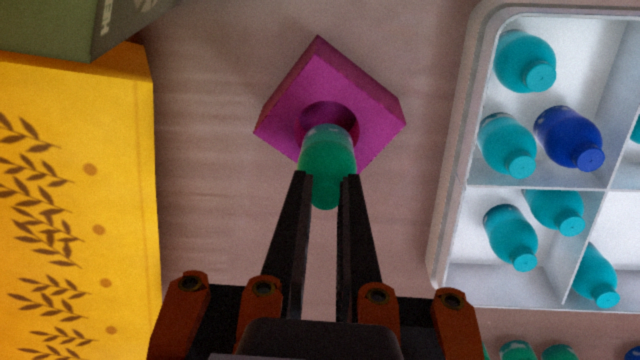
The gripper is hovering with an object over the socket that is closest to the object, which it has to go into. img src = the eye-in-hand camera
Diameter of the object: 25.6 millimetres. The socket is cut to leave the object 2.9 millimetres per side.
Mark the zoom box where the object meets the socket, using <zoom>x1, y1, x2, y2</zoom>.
<zoom>260, 60, 400, 200</zoom>
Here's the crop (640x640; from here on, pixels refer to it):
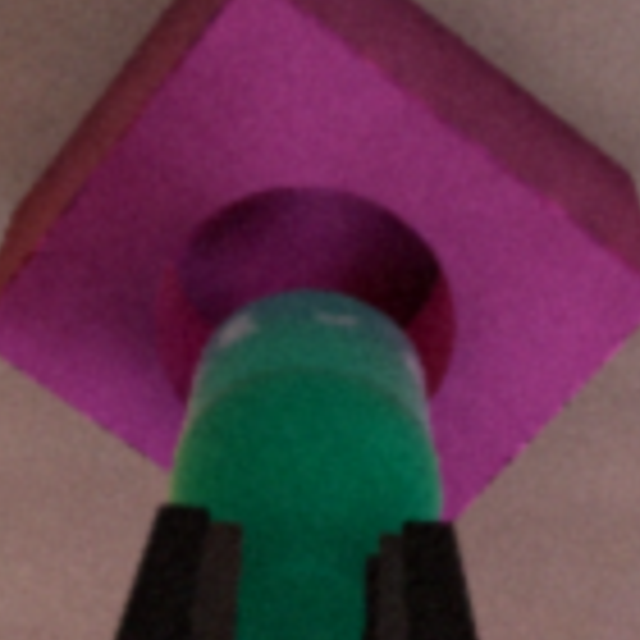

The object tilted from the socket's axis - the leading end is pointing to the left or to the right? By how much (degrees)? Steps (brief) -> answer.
Leading end at x=309, y=389
30 mm back along its center line: x=302, y=557
If it were straight, that would be at x=303, y=536
The difference has a component of 0.5 px to the left
At about 11.13 px/mm, that's 0.5 / 11.13 = 0.0 mm
Its tail end leans asin(0.0 / 30) = 0° that way
So: 0°

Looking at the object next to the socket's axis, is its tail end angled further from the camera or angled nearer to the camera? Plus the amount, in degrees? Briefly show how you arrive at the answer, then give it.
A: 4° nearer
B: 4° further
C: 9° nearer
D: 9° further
If it were straight, the object would be seen about 26° from end-on
It's seen about 30° from end-on
Its tail end leans 30 - 26 = 4° further from the camera, so its leading end points nearer to the camera
So: B

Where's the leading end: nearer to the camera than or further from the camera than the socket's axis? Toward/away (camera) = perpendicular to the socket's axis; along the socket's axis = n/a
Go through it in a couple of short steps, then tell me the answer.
Leading end at x=309, y=389, socket at x=304, y=329
Gap along the axis ≈ 7.8 mm
Pushed straight in, it lands at x=310, y=356
Its miss has a component of 27.4 px further from the camera
Scale that way ≈ 8.71 px/mm
Offset = 27.4 / 8.71 = 3.1 mm
So: further

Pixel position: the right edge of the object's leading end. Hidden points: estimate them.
x=425, y=394

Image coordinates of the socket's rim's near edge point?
x=310, y=185

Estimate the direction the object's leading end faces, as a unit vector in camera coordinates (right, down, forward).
[0.04, -0.57, 0.82]

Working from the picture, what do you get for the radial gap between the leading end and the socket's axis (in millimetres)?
3.2 mm
